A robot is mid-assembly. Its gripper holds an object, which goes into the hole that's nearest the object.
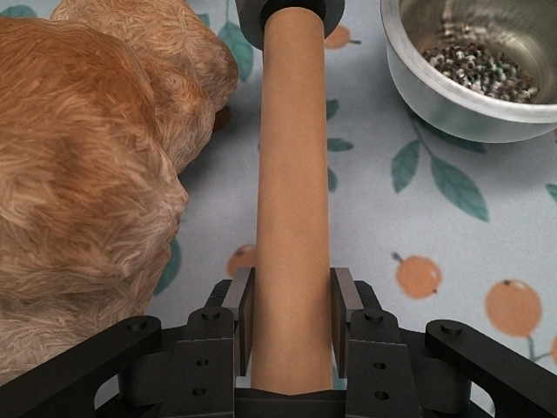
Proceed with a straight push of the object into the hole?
No. Swing the object's tail end 11° to the right, pivoting on its leading end. Move the object 2.6 mm nearer to the camera. Then guide it straight in.
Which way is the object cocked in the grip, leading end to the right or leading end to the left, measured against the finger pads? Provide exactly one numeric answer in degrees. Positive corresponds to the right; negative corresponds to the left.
0
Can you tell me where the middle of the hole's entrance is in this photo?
[292, 16]
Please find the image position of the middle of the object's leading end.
[294, 29]
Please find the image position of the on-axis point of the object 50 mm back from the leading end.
[293, 123]
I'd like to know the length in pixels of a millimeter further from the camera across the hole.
1.7
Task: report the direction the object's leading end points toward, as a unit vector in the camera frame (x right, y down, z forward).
[0.02, -0.93, 0.36]
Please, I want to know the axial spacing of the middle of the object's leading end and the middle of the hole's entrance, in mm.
4.6 mm
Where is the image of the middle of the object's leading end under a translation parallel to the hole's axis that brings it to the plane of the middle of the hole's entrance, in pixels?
[292, 21]
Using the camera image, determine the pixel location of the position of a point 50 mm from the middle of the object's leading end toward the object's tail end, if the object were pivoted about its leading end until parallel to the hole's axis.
[317, 120]
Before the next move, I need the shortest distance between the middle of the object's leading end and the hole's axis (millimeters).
2.7 mm
